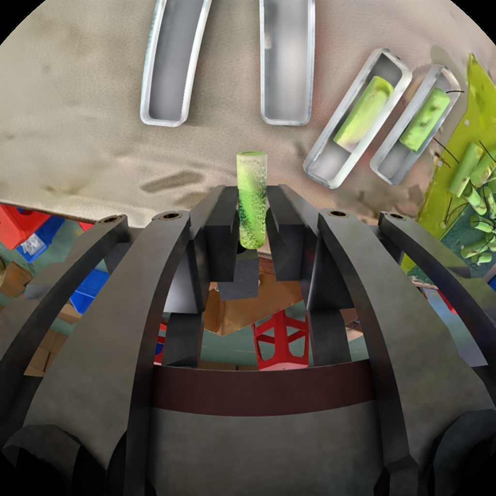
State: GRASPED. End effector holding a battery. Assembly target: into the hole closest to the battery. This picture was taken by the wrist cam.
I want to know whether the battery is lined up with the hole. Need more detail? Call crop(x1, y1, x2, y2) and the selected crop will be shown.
crop(170, 160, 310, 300)
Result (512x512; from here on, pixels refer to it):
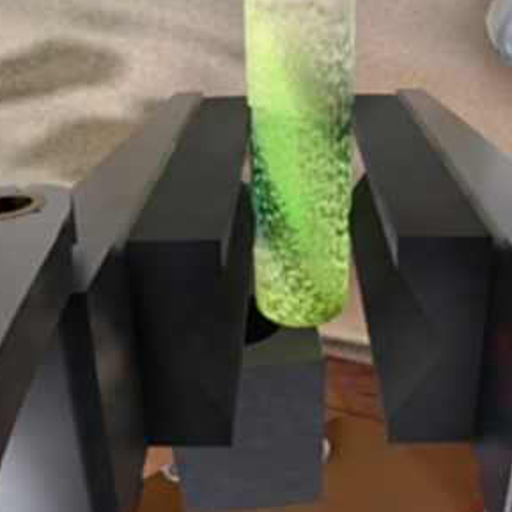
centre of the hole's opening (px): [237, 311]
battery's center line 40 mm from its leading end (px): [300, 61]
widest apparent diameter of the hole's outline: 99 px
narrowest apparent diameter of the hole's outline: 67 px
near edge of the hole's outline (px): [237, 346]
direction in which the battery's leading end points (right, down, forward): [0.02, 0.81, 0.58]
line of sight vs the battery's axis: 56 degrees
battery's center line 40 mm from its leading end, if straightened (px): [300, 77]
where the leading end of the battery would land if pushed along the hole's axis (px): [302, 331]
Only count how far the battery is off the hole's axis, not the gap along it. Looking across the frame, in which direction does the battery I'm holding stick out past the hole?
To the right.
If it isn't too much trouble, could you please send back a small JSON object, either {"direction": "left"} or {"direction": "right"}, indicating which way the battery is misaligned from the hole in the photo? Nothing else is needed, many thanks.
{"direction": "right"}
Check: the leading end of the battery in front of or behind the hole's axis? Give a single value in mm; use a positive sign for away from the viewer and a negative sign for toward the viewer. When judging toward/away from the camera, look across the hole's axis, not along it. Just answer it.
-5.8
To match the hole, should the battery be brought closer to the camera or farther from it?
Farther
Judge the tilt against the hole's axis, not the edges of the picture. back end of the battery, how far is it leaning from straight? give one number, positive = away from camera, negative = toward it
+8°
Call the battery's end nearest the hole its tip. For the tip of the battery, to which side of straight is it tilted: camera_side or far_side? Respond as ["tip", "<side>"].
["tip", "camera_side"]
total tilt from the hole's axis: 8 degrees
